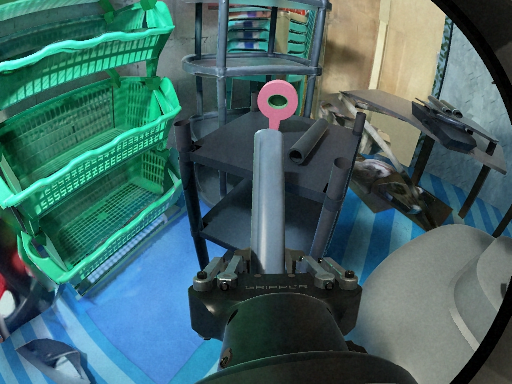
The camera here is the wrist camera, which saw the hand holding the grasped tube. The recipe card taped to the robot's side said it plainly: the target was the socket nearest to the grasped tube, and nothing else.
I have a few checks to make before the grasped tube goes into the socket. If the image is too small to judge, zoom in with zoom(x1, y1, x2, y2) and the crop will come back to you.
zoom(200, 40, 370, 210)
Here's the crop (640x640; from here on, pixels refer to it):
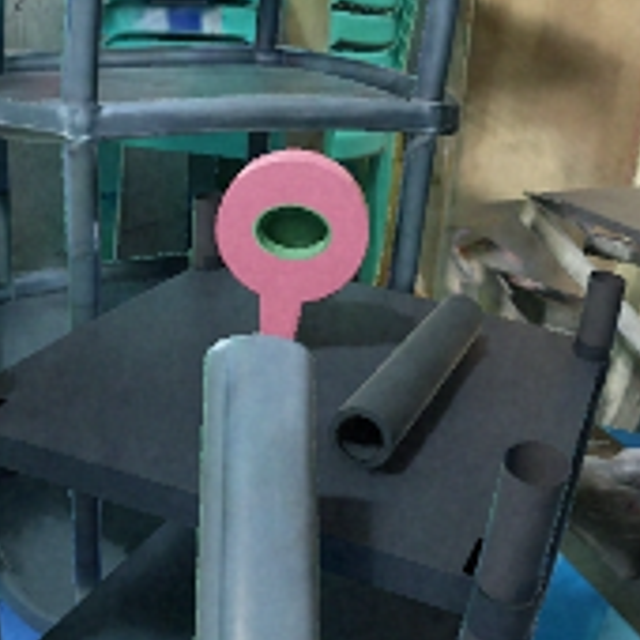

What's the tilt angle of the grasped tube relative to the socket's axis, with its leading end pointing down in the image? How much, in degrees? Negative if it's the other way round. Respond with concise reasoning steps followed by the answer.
Leading end at (259,358)
50 mm back along its center line: (258,498)
If it were straight, that would be at (240,430)
The difference has a component of 78.7 px down in the image
At about 3.2 px/mm, that's 78.7 / 3.2 = 24.6 mm
Its back end leans asin(24.6 / 50) = 29° that way, so its leading end points up in the image
Answer: -29

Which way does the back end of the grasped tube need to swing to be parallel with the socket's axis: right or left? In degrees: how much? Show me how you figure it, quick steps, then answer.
Leading end at (259,358)
50 mm back along its center line: (258,498)
If it were straight, that would be at (240,430)
The difference has a component of 17.3 px right
At about 3.67 px/mm, that's 17.3 / 3.67 = 4.7 mm
Its back end leans asin(4.7 / 50) = 5° that way, so its leading end points left
Answer: left, 5°
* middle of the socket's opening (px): (292,232)
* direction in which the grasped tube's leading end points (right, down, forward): [0.03, -0.91, 0.41]

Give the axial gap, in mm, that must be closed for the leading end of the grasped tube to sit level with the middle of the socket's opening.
Can't tell exactly when looking along the axis: probably 132 to 178 mm. A side view would settle it.
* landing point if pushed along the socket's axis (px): (293,226)
